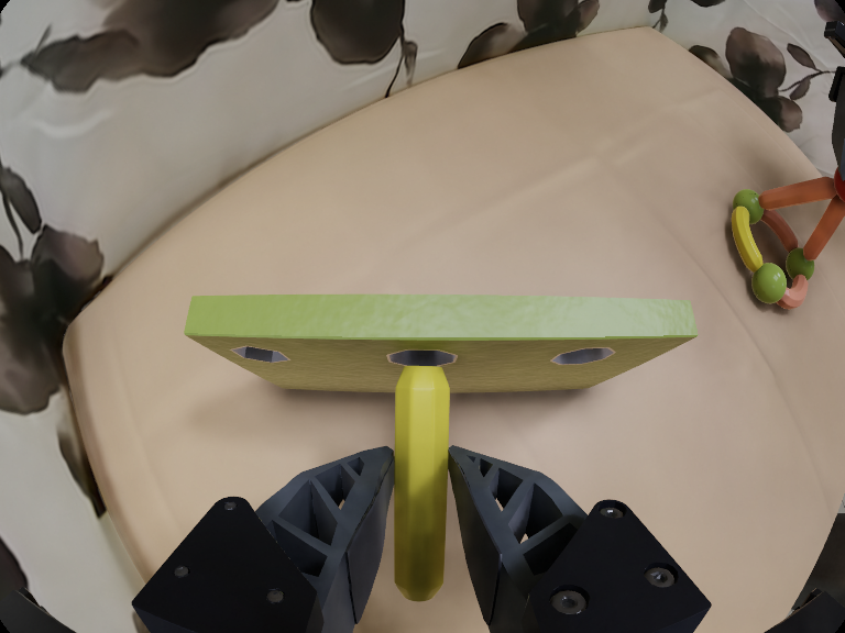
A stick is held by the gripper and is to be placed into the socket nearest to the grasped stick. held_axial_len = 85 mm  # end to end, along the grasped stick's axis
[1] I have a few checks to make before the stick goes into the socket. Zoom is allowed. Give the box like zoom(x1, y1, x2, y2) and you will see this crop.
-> zoom(310, 320, 560, 570)
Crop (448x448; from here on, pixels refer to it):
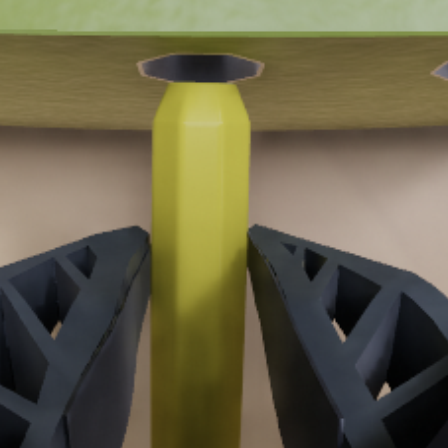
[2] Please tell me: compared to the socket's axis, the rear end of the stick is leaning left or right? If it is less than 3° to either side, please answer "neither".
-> neither
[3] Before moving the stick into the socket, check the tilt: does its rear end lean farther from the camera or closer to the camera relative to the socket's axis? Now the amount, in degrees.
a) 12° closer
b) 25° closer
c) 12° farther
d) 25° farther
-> c
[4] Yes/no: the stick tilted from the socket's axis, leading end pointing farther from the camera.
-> no
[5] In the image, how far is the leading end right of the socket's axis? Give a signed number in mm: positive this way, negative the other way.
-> 0.3
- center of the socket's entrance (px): (200, 69)
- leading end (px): (202, 82)
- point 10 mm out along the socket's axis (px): (200, 122)
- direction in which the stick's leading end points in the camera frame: [0.02, -0.99, 0.16]
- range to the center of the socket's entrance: 12.0 cm
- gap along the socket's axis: 3.0 mm
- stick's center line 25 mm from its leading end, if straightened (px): (201, 220)
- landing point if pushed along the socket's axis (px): (202, 67)
